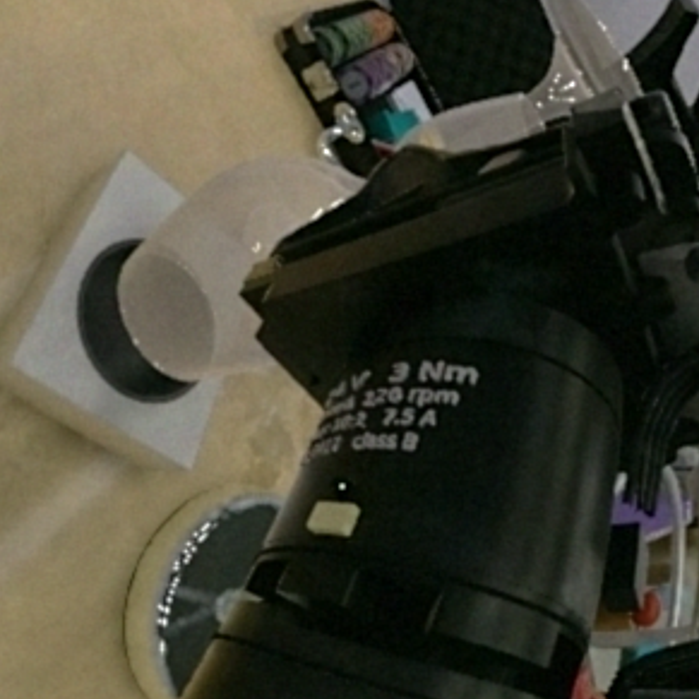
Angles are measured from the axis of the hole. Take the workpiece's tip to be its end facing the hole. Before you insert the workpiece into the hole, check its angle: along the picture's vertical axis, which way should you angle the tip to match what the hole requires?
Up

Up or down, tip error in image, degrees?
Down 9°

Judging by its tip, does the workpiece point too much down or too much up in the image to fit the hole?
down

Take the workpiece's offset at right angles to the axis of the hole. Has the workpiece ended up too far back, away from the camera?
No

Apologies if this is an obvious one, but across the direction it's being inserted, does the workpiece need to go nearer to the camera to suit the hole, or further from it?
further

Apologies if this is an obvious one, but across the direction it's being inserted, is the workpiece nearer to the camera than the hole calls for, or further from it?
nearer

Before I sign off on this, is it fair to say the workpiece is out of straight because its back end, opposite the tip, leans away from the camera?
Yes

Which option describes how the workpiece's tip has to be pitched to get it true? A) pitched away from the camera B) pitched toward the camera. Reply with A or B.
A
